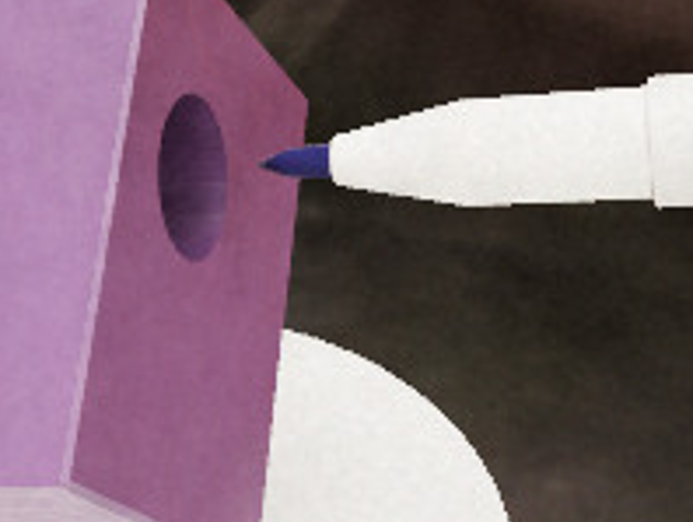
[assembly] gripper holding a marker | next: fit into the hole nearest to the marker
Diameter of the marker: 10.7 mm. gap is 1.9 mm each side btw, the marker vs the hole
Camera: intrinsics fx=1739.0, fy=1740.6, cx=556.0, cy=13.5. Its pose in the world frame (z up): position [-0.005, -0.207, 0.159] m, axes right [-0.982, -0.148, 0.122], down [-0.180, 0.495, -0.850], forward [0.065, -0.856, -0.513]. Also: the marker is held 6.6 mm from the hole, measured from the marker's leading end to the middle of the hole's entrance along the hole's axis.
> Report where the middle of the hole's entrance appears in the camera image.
(194, 177)

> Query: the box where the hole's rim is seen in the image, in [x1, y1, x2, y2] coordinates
[158, 93, 227, 261]

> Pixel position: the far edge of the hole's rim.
(227, 175)

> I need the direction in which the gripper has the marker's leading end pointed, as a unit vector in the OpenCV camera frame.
[-0.99, 0.07, 0.10]

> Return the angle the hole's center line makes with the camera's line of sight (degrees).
66°

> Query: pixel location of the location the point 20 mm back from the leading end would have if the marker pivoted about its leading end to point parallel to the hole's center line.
(483, 153)

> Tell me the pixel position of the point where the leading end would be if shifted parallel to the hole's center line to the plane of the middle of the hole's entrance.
(180, 169)

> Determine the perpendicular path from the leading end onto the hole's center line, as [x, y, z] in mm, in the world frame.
[-0.6, -1.9, -2.1]

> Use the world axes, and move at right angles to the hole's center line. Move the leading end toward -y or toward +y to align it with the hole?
-y

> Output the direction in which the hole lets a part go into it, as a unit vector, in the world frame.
[0.96, 0.00, -0.28]

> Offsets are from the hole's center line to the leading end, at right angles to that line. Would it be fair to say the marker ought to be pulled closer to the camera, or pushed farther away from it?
pushed

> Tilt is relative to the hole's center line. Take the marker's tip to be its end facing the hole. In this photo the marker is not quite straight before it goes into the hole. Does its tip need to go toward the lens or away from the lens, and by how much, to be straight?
Away from the lens, 6°

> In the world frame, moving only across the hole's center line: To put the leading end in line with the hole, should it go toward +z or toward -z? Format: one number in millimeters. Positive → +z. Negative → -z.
-2.1
